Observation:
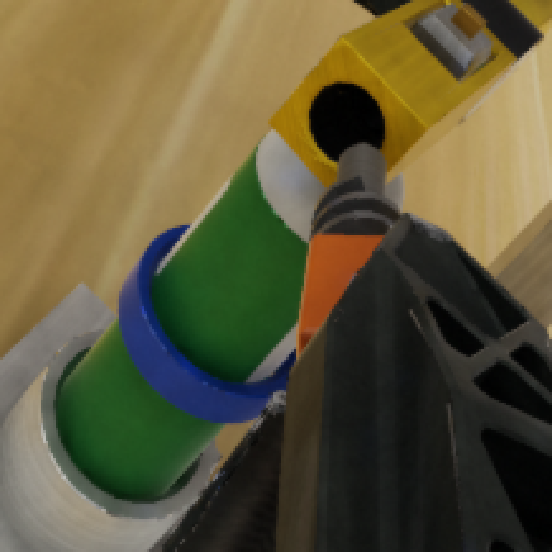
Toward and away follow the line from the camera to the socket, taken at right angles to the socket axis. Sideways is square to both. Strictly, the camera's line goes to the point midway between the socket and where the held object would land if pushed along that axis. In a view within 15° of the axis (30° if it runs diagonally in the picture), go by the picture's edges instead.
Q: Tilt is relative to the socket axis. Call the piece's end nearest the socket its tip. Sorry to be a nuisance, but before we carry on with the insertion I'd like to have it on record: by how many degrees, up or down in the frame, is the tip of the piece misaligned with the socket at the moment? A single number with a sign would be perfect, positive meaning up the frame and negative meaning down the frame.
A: +25°

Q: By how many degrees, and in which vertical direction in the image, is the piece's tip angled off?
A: 25° up

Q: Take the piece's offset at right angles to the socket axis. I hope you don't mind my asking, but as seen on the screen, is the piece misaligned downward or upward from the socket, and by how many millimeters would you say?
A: Downward, 4.4 mm

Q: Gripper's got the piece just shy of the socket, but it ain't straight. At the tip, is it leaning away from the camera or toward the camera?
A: Away

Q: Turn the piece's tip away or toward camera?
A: toward

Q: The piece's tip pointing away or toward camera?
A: away

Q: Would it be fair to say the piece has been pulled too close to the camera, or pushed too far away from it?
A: pulled

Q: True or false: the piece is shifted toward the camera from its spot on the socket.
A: True
